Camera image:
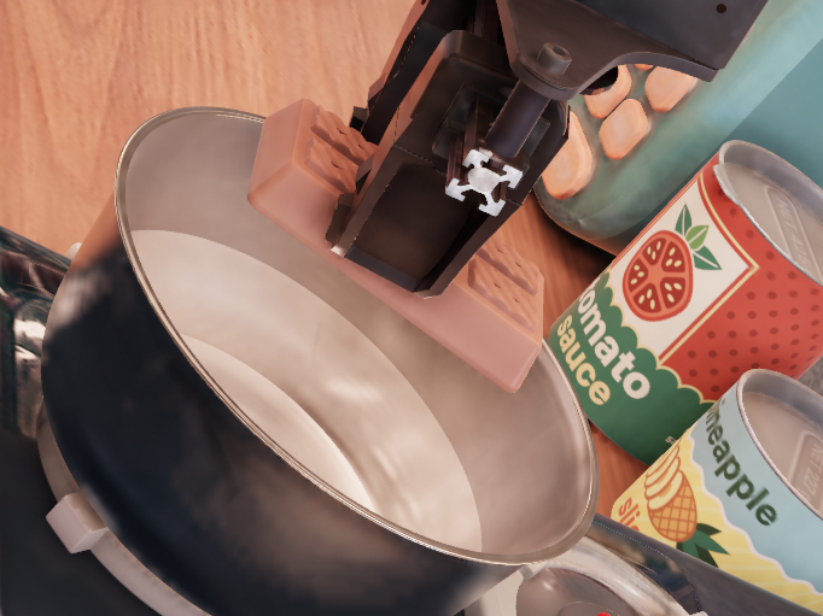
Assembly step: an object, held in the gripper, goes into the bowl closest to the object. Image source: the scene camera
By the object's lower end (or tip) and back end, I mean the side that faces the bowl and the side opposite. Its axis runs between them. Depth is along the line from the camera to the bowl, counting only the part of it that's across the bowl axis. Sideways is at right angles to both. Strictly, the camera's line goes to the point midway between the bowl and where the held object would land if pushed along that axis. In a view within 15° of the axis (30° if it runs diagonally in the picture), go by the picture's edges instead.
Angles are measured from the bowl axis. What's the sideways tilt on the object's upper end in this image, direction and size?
Right, 2.5°
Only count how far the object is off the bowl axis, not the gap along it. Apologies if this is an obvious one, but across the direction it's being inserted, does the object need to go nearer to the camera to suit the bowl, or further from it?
nearer
